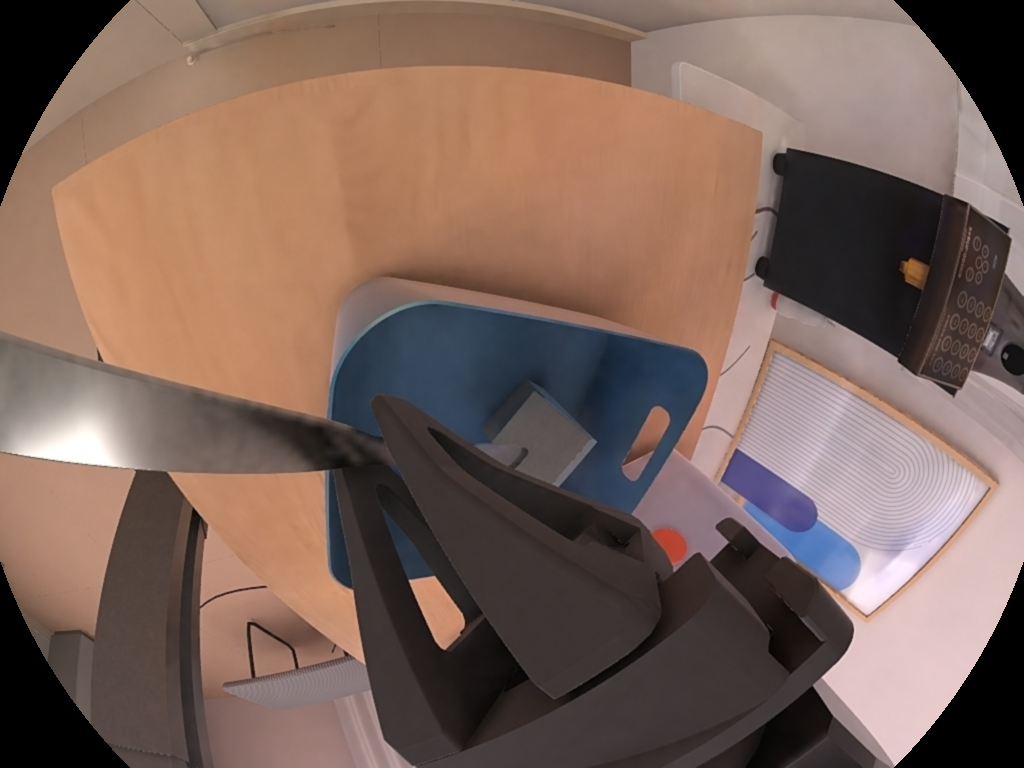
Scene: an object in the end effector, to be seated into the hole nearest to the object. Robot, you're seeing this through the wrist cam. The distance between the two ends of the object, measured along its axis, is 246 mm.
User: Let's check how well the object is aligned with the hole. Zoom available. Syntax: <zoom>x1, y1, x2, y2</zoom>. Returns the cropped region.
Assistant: <zoom>470, 420, 570, 520</zoom>
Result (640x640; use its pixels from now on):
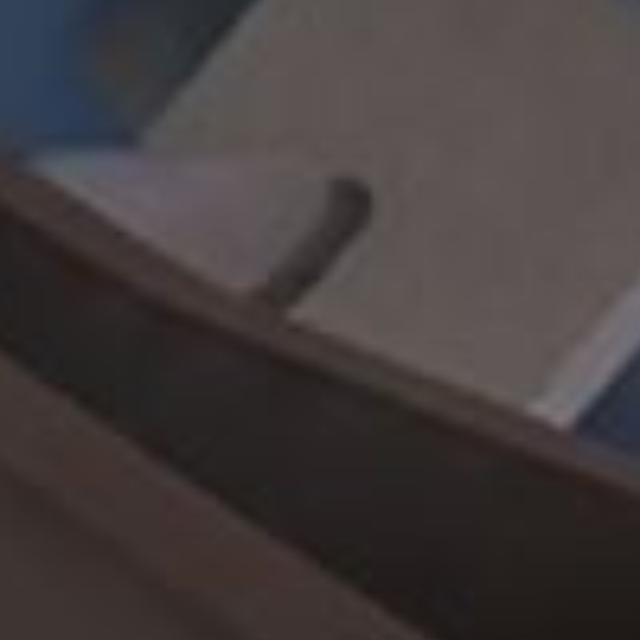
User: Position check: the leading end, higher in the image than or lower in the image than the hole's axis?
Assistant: higher
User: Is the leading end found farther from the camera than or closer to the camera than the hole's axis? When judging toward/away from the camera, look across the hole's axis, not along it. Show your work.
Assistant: Leading end at (286,231), hole at (308,245)
Gap along the axis ≈ 33.9 mm
Pushed straight in, it lands at (390,236)
Its miss has a component of 82.1 px closer to the camera
Scale that way ≈ 9.97 px/mm
Offset = 82.1 / 9.97 = 8.2 mm
So: closer
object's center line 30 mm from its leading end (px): (154,229)
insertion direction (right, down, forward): [0.30, 0.20, 0.93]
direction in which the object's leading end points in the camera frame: [0.32, 0.19, 0.93]
